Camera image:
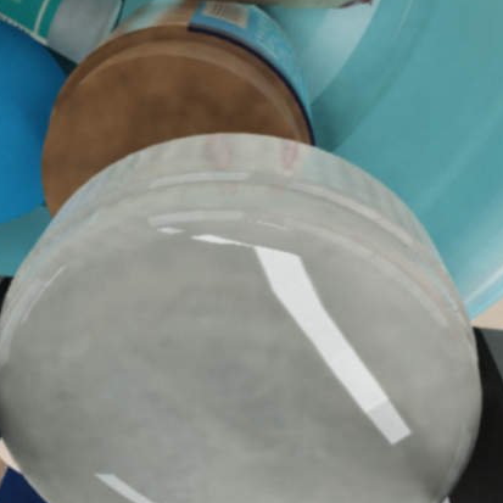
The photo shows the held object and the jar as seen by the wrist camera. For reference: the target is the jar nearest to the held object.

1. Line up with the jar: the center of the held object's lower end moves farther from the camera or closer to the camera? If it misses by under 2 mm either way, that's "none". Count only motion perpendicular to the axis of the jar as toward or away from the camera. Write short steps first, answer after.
Leading end at (231, 332), jar at (170, 191)
Gap along the axis ≈ 46.1 mm
Pushed straight on, it lands at (243, 207)
Its miss has a component of 1.4 px farther from the camera
Scale that way ≈ 3.84 px/mm
Offset = 1.4 / 3.84 = 0.4 mm
=> none

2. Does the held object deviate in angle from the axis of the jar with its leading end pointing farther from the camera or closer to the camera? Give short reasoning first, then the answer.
If it were straight, the held object would be seen about 39° from end-on
It's seen about 37° from end-on
Its tail end leans 39 - 37 = 2° closer to the camera, so its leading end points farther from the camera
=> farther

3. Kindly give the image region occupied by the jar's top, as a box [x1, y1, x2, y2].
[41, 54, 305, 299]

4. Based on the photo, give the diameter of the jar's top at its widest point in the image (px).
268

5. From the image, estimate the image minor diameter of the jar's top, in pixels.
239

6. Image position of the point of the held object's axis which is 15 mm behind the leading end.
(226, 393)

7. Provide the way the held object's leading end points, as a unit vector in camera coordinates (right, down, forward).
[0.12, -0.50, 0.86]

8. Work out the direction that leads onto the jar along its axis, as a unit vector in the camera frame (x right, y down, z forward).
[0.12, -0.54, 0.84]

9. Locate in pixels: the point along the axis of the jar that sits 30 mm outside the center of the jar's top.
(148, 259)

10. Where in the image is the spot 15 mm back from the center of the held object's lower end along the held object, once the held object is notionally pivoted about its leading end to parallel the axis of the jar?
(225, 396)

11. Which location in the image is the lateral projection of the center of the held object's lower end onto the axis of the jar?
(131, 310)

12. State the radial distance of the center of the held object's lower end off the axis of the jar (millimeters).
17.3
